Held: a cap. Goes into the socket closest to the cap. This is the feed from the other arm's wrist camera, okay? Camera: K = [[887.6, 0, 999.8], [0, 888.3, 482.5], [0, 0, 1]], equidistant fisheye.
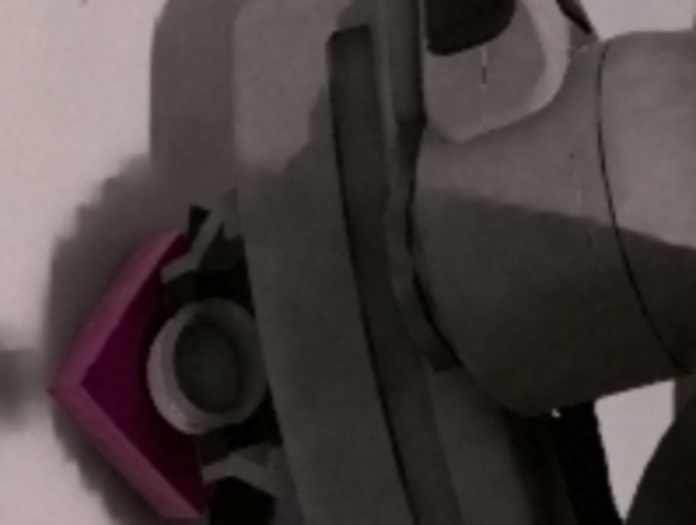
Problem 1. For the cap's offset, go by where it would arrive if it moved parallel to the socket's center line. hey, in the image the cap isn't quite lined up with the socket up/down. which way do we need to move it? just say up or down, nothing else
up
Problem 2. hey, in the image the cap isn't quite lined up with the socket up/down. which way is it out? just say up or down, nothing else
down
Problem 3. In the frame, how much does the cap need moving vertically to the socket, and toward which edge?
3.9 mm, toward the top edge
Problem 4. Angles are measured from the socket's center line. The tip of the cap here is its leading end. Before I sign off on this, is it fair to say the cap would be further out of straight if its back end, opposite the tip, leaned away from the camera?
No
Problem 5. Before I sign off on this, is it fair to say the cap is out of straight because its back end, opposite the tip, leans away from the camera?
No
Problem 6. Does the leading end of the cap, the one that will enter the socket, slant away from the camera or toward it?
away
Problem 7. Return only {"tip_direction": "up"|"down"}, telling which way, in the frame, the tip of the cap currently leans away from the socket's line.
{"tip_direction": "down"}
